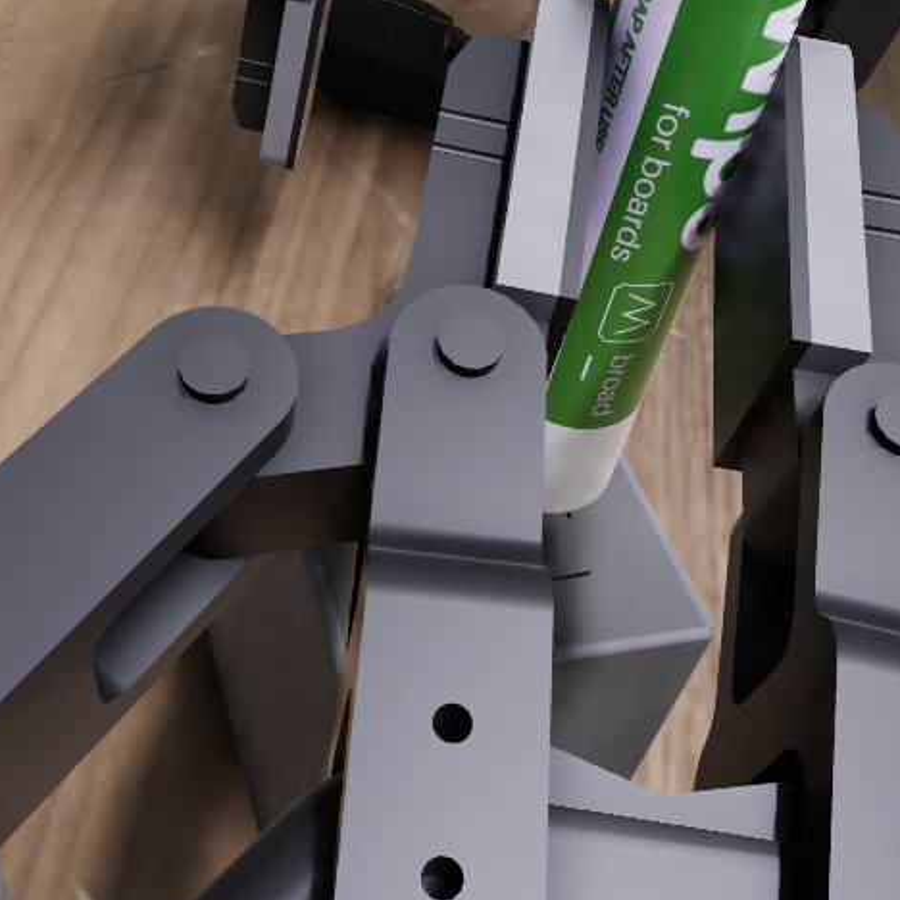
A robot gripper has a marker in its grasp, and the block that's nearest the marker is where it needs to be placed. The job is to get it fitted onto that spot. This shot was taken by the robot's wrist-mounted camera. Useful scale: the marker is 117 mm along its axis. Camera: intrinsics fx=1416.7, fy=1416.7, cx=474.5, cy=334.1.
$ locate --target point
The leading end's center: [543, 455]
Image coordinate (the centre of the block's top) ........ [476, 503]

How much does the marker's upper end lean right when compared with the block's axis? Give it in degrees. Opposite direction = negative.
-1.4
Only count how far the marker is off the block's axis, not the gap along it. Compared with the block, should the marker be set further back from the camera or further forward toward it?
Further back
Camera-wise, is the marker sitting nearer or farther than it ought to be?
nearer
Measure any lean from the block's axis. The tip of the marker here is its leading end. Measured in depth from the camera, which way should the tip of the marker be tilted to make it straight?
Toward the camera
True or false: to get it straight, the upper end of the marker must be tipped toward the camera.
False
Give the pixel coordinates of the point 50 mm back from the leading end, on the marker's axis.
[641, 179]
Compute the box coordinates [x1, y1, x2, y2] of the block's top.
[247, 361, 721, 692]
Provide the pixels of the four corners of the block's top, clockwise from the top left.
[247, 381], [575, 361], [721, 634], [344, 692]
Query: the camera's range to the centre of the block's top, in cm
20.0 cm
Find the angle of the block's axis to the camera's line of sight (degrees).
44.2 degrees
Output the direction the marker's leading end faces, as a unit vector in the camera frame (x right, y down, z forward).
[-0.17, 0.63, 0.76]
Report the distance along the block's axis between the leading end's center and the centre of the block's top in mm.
17 mm
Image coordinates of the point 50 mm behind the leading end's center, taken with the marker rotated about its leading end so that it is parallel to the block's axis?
[668, 138]
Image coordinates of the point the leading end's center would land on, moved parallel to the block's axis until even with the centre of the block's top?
[509, 539]
